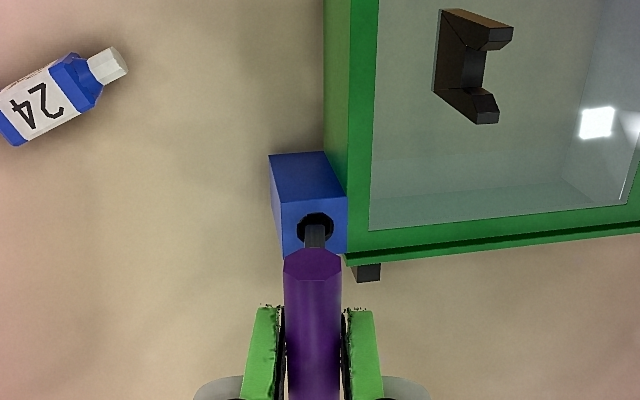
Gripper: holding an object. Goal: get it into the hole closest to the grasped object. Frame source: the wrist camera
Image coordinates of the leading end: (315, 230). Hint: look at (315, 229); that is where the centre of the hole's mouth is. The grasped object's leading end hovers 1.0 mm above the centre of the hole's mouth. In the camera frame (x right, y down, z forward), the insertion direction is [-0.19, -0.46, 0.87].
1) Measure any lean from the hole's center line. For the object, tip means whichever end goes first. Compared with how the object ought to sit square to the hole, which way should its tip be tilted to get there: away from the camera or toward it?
Toward it

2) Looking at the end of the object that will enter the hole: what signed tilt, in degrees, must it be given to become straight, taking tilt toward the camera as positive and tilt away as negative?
3.9°

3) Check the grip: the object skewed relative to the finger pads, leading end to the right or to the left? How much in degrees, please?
Right, 0.2°

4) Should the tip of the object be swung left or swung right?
It should be swung left.

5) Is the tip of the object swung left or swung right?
It's swung right.
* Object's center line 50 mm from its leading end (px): (314, 308)
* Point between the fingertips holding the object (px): (313, 340)
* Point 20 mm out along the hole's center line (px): (324, 255)
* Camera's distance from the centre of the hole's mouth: 21.7 cm
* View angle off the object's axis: 30.6°
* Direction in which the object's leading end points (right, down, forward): [0.00, -0.46, 0.89]
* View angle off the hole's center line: 32.8°
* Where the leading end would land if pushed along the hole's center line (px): (314, 229)
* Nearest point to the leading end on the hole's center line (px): (315, 230)
